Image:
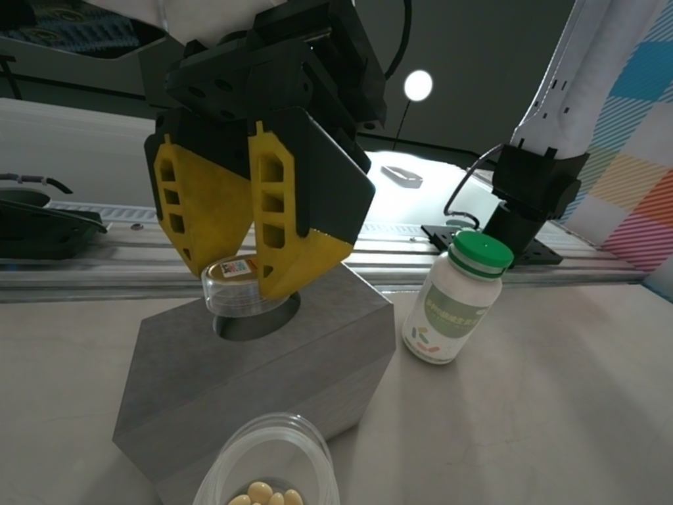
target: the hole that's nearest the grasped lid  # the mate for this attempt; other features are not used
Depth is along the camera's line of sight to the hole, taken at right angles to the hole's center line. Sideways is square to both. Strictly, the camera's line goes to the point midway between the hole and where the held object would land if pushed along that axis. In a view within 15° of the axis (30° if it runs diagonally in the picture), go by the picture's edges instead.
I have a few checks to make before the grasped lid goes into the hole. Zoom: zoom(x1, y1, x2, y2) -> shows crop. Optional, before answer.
zoom(190, 190, 370, 370)
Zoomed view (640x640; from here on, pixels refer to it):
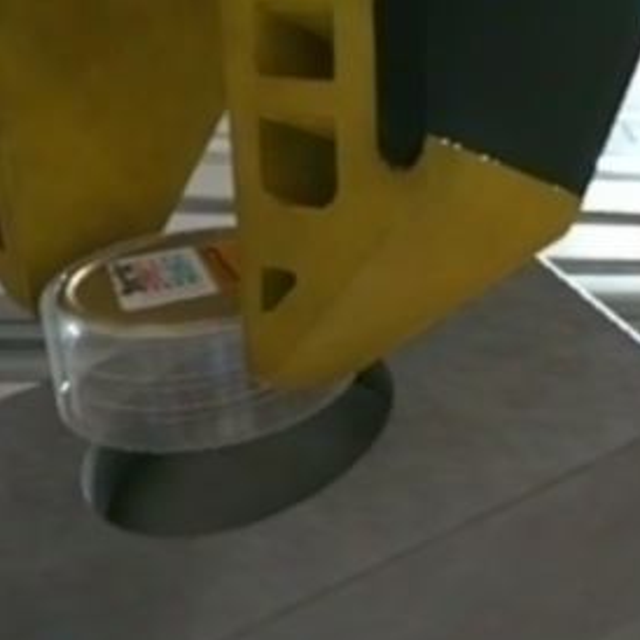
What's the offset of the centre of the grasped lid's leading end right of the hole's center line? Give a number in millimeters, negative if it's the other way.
-1.2
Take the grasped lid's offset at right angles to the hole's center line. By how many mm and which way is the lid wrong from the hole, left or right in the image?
1.2 mm left
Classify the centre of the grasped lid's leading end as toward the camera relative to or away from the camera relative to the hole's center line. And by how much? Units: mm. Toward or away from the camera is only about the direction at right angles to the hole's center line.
Away, 2.1 mm
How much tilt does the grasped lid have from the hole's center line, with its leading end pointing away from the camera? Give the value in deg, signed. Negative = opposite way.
-4.3
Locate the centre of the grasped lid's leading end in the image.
(215, 373)
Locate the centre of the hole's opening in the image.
(242, 420)
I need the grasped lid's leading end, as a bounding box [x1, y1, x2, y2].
[59, 312, 359, 452]
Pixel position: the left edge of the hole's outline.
(81, 482)
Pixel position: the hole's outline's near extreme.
(276, 514)
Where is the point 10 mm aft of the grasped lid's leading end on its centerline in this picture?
(205, 305)
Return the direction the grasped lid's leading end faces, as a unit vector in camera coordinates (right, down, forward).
[0.02, 0.94, 0.33]
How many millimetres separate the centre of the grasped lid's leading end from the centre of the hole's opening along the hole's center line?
7.4 mm
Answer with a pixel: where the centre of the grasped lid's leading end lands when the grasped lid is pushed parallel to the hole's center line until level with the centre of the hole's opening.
(230, 415)
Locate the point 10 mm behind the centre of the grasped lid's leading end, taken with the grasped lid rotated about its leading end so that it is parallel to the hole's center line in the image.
(193, 311)
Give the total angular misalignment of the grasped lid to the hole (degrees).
10.6°
